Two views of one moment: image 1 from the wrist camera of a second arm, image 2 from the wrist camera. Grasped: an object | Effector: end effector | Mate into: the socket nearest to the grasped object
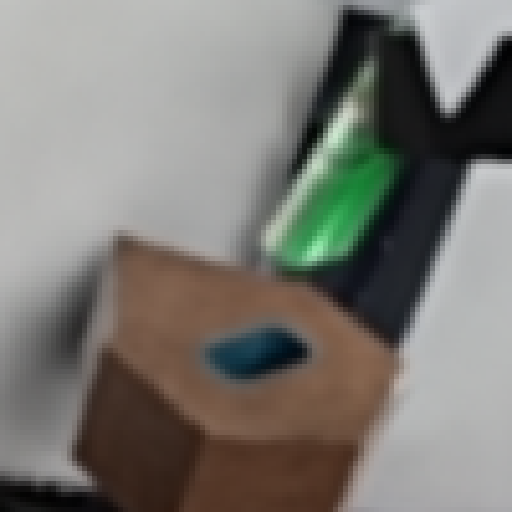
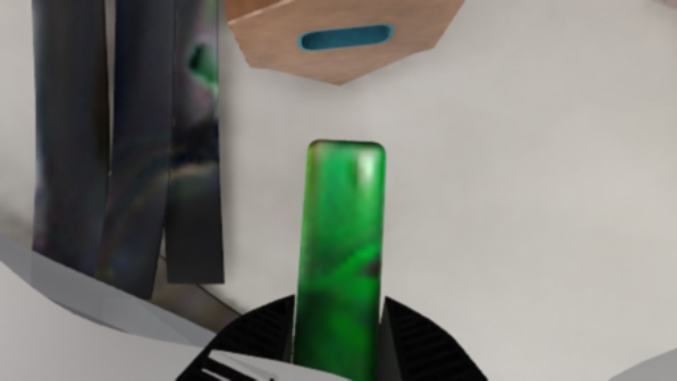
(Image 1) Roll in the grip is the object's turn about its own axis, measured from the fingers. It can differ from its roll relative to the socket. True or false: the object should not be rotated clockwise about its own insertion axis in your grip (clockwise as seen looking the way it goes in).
False
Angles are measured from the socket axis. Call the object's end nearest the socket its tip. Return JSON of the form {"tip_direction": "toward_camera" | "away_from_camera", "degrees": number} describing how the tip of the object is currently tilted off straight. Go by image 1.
{"tip_direction": "toward_camera", "degrees": 6}
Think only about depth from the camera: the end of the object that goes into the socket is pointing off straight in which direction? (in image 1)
Toward the camera
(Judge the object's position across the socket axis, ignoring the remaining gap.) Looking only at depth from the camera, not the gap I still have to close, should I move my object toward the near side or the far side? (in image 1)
Toward the near side.
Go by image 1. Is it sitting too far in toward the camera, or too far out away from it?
Too far out away from it
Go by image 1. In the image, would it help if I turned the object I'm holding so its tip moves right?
Yes
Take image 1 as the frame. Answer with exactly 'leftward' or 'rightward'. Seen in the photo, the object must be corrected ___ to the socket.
leftward
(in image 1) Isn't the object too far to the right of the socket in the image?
Yes
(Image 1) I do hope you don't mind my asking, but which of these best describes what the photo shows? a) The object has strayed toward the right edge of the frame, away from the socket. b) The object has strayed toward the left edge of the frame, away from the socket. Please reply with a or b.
a
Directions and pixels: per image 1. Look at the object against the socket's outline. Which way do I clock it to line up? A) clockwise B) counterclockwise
A
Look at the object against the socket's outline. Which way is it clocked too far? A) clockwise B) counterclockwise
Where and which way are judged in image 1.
B
